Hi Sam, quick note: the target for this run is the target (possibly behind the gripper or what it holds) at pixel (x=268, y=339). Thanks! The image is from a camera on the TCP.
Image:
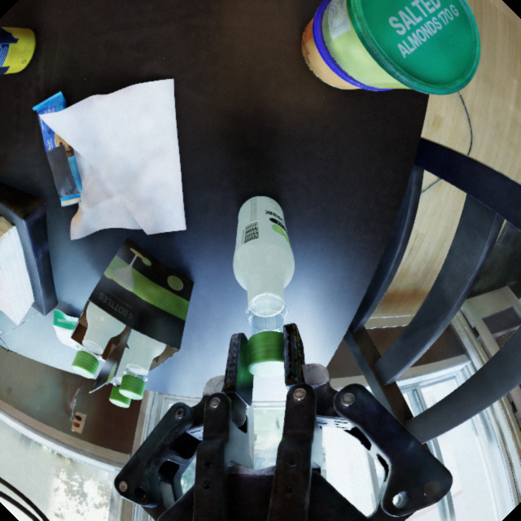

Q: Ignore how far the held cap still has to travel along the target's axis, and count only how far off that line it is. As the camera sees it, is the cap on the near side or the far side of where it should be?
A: the near side

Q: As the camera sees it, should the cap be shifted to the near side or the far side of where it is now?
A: the far side

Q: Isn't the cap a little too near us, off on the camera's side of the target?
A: Yes

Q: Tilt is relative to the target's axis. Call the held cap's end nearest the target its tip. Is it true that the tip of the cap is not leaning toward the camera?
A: No
